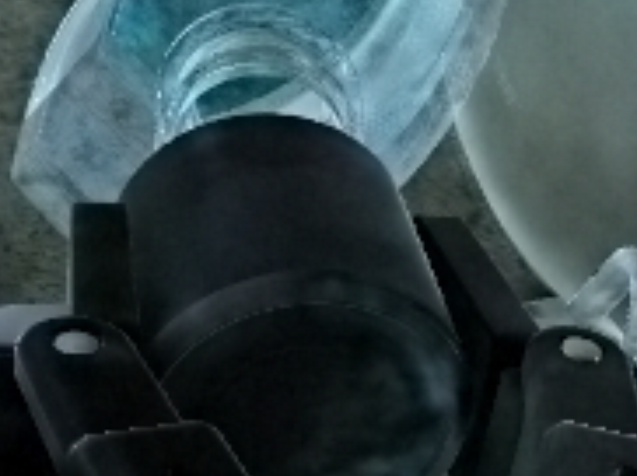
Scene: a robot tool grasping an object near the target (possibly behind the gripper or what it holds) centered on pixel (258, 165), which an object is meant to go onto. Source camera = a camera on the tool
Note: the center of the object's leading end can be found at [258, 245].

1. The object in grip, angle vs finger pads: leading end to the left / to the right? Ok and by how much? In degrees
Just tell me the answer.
Right, 1°
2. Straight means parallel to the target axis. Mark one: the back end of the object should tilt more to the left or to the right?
left
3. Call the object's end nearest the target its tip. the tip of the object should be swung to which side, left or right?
right
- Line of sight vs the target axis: 17°
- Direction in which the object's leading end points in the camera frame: [0.03, -0.38, 0.92]
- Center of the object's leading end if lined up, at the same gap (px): [257, 244]
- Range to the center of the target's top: 21.5 cm
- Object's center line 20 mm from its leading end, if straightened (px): [257, 300]
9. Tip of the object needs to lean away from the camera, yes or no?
Yes
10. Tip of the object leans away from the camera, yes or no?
No
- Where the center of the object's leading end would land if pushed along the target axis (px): [259, 166]
